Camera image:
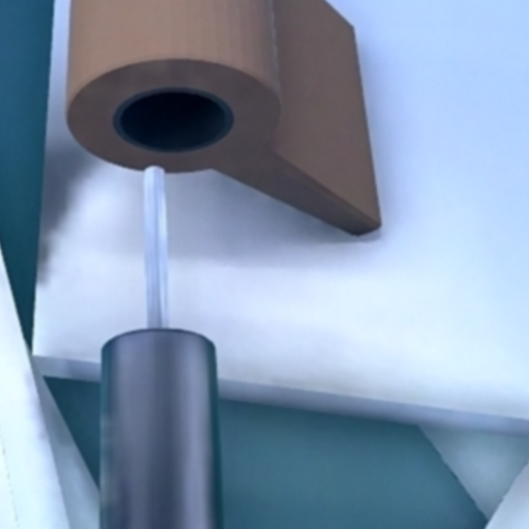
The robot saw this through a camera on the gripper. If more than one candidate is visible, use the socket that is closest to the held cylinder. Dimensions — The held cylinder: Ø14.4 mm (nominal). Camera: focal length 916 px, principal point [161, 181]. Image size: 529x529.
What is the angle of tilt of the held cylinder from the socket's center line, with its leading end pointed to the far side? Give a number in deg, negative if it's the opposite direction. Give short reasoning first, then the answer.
If it were straight, the held cylinder would be seen about 61° from end-on
It's seen about 58° from end-on
Its back end leans 61 - 58 = 3° to the near side, so its leading end points to the far side
So: 3
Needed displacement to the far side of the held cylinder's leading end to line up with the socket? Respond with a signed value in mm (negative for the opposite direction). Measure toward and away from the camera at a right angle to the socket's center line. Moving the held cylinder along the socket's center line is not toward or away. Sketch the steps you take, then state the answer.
Leading end at [154, 170], socket at [173, 121]
Gap along the axis ≈ 11.2 mm
Pushed straight in, it lands at [153, 104]
Its miss has a component of 18.0 px to the near side
Scale that way ≈ 3.64 px/mm
Offset = 18.0 / 3.64 = 4.9 mm
So: 4.9
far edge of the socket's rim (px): [173, 149]
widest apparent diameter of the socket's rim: 106 px
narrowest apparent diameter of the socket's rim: 57 px
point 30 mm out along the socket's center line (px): [177, 307]
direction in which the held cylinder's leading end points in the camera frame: [-0.02, -0.86, 0.51]
